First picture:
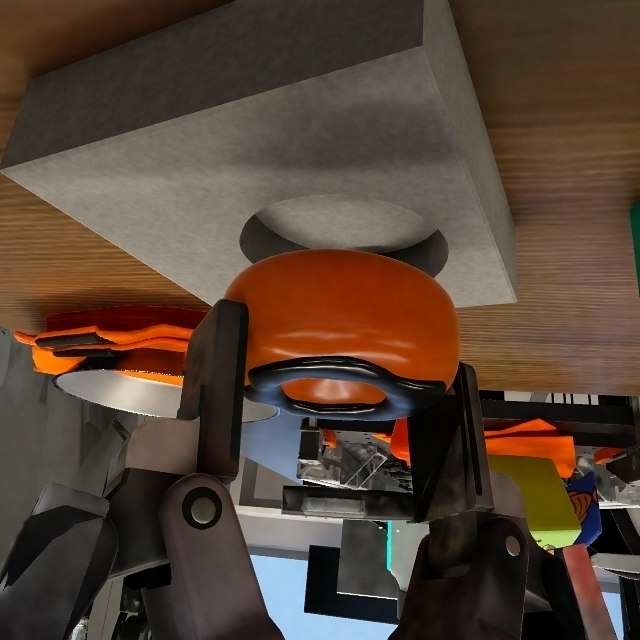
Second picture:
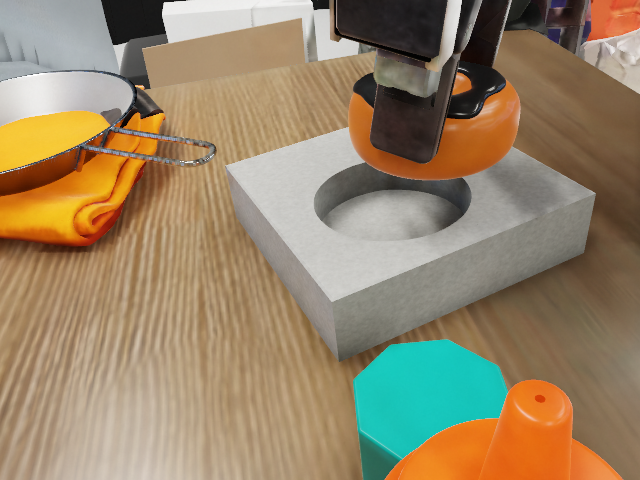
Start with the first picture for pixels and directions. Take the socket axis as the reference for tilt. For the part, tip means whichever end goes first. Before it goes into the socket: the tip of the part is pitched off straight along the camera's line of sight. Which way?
Away from the lens
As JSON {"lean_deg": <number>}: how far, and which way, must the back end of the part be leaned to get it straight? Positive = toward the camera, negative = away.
{"lean_deg": -2}
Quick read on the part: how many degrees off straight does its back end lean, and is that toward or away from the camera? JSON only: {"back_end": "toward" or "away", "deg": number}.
{"back_end": "toward", "deg": 2}
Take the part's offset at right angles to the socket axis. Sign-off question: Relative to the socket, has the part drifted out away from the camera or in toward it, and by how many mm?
In toward the camera, 16 mm
